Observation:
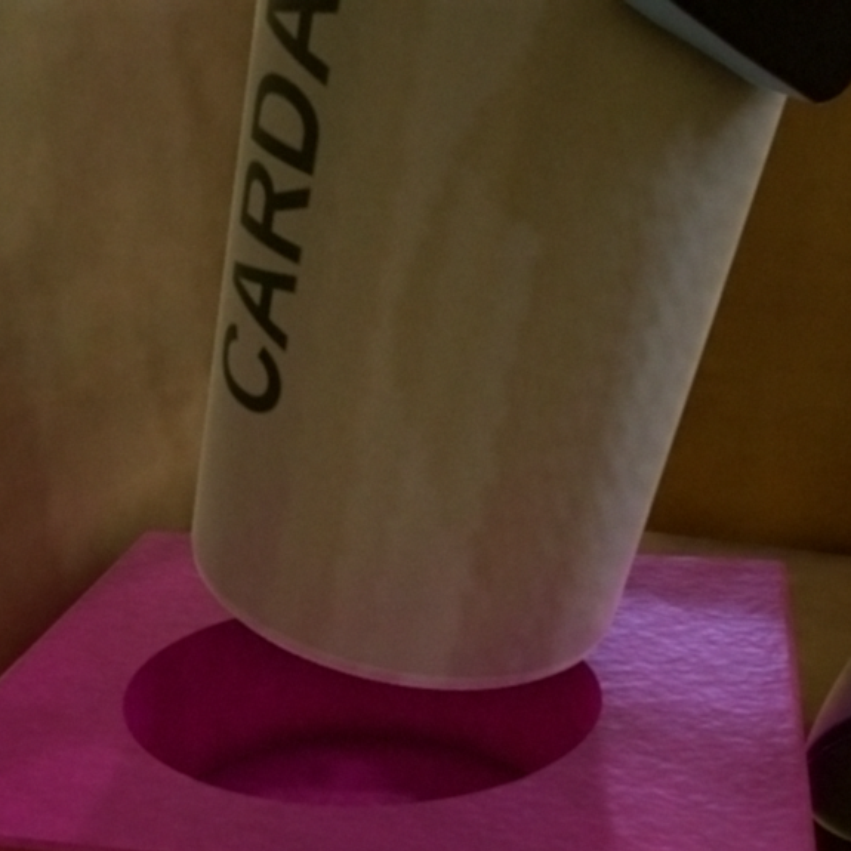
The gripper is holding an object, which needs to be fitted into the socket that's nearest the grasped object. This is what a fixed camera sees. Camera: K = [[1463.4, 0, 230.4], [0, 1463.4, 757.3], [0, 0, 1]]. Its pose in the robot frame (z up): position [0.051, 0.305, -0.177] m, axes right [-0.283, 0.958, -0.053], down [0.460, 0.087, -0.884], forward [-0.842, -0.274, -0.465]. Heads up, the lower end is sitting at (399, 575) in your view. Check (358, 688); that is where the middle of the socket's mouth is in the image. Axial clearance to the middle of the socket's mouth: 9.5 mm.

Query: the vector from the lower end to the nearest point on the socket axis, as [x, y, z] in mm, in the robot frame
[5.3, -2.9, 0.0]
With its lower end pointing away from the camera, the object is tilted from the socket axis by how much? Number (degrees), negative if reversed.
8
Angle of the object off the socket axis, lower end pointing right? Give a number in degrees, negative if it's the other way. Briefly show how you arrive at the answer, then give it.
Lower end at (399, 575)
30 mm back along its center line: (471, 255)
If it were straight, that would be at (399, 239)
The difference has a component of 69.7 px right
At about 12.21 px/mm, that's 69.7 / 12.21 = 5.7 mm
Its upper end leans asin(5.7 / 30) = 11° that way, so its lower end points left
Final answer: -11
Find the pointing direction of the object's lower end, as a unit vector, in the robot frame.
[-0.10, -0.22, -0.97]
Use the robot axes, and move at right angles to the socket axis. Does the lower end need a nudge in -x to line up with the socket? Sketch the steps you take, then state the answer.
Move right ≈ -3.9 mm, along [-0.20, 0.98, 0.00]
Move away from the camera ≈ -4.6 mm, along [-0.98, -0.20, 0.00]
x: -3.9 × -0.2 + -4.6 × -0.98 = 5.3 mm
Final answer: No
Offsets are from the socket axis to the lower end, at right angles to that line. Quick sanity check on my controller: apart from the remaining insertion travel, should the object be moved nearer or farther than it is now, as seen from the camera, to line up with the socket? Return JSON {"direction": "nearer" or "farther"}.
{"direction": "nearer"}
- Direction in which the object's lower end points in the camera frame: [-0.13, 0.79, 0.60]
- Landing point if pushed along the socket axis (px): (399, 667)
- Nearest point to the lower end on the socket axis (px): (357, 594)
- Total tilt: 14°
